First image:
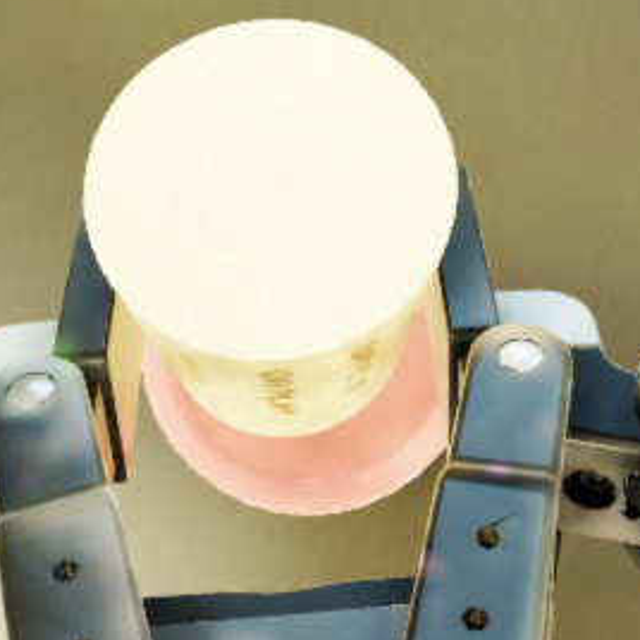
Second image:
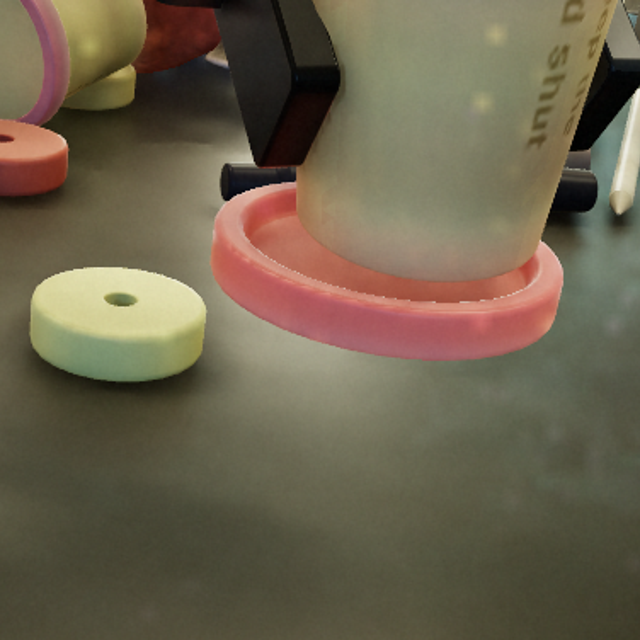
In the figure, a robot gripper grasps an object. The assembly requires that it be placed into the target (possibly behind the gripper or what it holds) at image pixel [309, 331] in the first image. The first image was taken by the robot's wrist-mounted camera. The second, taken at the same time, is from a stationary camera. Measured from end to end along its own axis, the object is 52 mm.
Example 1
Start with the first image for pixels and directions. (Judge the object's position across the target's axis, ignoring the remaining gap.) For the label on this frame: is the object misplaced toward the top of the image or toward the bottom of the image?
Top

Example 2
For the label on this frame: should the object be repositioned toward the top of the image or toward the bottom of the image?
Bottom

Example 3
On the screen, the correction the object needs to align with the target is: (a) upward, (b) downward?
(b) downward

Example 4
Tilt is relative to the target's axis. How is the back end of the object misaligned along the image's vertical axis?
Tilted up

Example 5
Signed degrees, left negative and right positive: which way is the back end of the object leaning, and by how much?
+4.0°

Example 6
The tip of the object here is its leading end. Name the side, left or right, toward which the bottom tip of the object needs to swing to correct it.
right

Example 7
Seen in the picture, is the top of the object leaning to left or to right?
right

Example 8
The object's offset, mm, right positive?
-3 mm

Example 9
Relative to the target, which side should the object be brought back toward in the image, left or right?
Right

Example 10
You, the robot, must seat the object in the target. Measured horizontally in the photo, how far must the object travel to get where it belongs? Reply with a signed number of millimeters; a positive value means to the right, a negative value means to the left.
+3 mm
